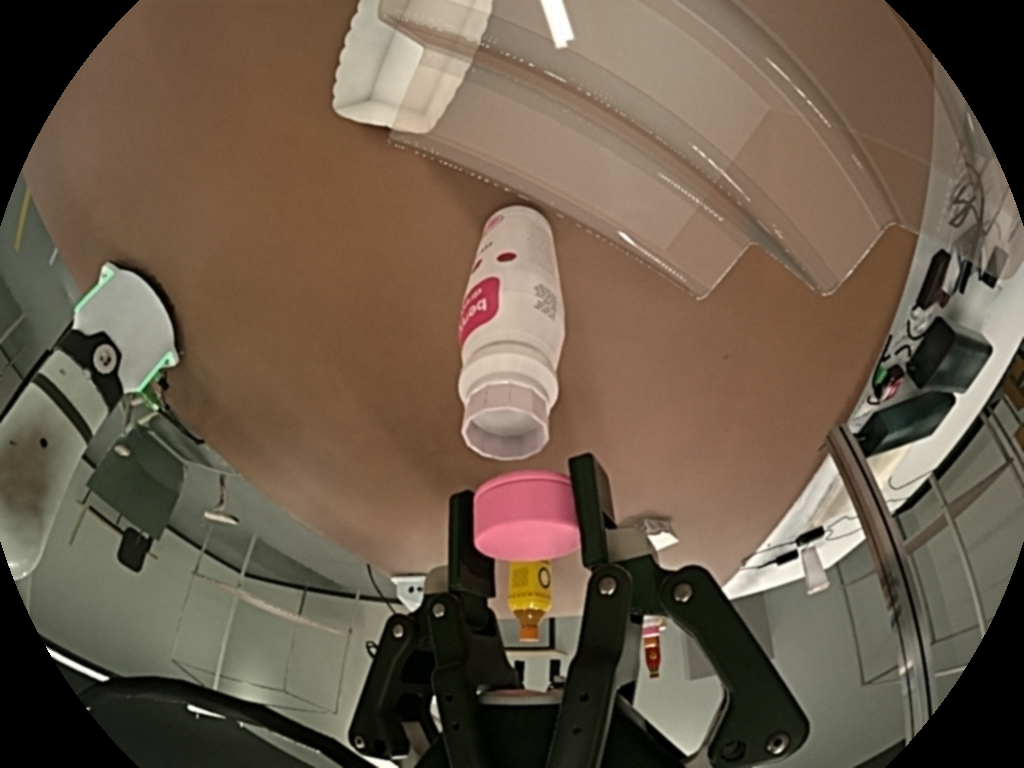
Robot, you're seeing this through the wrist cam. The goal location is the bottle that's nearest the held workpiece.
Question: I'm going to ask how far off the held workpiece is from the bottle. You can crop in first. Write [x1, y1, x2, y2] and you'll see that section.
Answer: [440, 340, 660, 560]
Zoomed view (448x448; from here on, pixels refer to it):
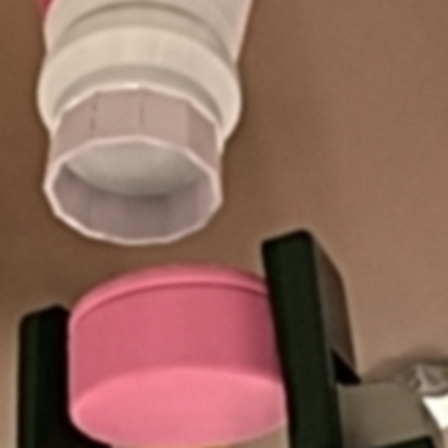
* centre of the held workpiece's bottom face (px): (180, 319)
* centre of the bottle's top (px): (133, 194)
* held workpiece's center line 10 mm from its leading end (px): (184, 369)
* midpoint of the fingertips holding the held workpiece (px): (176, 292)
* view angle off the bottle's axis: 52°
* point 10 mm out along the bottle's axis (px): (130, 238)
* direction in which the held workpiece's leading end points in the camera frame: [-0.04, -0.70, 0.71]
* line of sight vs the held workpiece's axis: 63°
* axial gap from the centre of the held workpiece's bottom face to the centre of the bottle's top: 22.9 mm
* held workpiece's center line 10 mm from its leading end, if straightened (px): (179, 369)
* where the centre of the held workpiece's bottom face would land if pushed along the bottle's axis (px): (181, 216)
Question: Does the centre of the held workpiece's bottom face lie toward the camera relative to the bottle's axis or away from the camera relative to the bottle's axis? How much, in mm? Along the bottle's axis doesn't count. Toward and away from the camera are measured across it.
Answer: 6.6 mm away
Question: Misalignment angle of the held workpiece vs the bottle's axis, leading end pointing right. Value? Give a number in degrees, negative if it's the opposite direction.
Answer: -4
